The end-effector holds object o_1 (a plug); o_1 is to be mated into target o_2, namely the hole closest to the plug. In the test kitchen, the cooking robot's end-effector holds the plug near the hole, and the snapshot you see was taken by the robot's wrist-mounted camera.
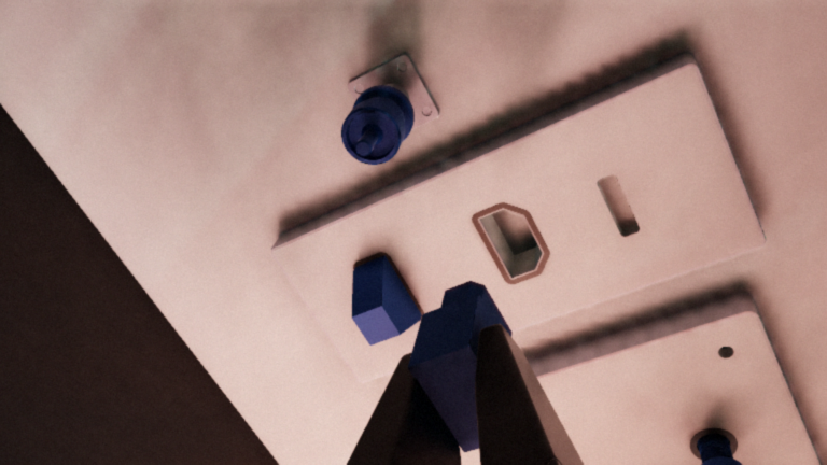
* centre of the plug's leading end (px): (481, 315)
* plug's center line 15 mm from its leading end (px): (473, 361)
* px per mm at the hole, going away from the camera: 3.5
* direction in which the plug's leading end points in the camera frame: [0.18, -0.48, 0.86]
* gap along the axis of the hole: 39 mm
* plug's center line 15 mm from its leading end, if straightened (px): (473, 360)
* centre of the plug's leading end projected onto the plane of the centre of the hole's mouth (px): (494, 228)

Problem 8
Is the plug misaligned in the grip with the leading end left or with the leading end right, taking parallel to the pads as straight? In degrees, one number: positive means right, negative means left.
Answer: 0

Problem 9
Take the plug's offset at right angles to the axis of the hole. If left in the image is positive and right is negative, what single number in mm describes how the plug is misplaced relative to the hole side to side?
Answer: +5 mm

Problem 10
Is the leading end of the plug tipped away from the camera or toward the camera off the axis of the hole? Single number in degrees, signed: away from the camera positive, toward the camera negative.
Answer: -1

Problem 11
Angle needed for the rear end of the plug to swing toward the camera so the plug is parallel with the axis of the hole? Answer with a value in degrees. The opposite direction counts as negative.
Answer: 1

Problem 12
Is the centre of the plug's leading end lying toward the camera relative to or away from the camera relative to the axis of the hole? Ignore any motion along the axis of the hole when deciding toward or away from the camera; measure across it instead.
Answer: toward
